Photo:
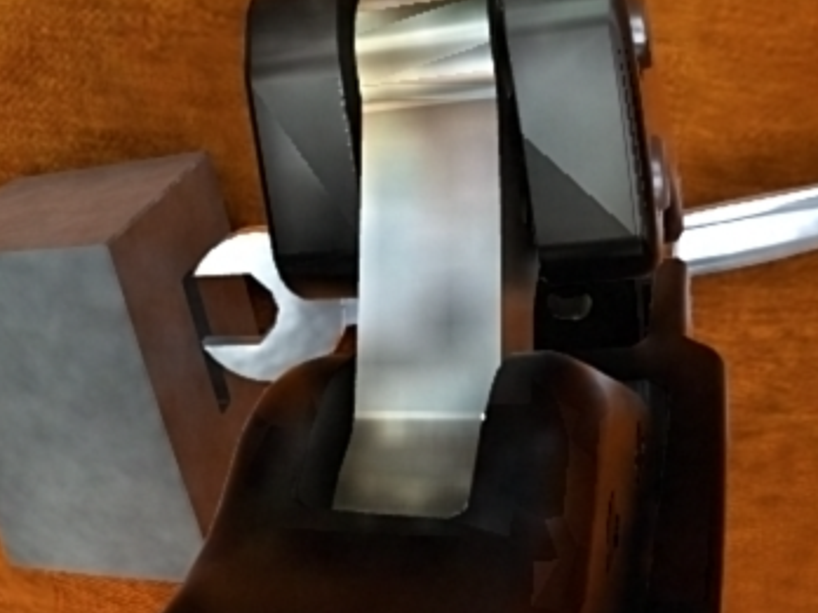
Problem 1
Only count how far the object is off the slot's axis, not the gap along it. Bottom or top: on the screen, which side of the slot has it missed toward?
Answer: top
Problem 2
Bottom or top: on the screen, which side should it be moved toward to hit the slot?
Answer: bottom
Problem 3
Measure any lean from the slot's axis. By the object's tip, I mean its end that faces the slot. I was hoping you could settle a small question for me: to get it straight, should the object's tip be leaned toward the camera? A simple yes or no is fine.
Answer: No
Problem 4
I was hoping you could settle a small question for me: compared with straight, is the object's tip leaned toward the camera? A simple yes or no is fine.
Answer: Yes
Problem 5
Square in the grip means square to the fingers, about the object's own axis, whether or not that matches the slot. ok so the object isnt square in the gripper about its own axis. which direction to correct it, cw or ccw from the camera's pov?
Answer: ccw
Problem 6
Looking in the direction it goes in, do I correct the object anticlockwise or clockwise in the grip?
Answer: anticlockwise
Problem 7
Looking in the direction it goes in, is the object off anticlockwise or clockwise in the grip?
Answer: clockwise
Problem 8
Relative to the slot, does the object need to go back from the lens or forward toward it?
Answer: Back from the lens, 4.5 mm.
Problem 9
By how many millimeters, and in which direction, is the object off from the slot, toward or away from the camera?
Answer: 4.5 mm toward the camera
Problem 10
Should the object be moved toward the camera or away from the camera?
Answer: away from the camera
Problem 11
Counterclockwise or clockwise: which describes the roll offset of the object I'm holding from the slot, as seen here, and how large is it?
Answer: Clockwise, 9°.
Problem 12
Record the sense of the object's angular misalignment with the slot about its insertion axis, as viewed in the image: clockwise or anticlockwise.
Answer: clockwise
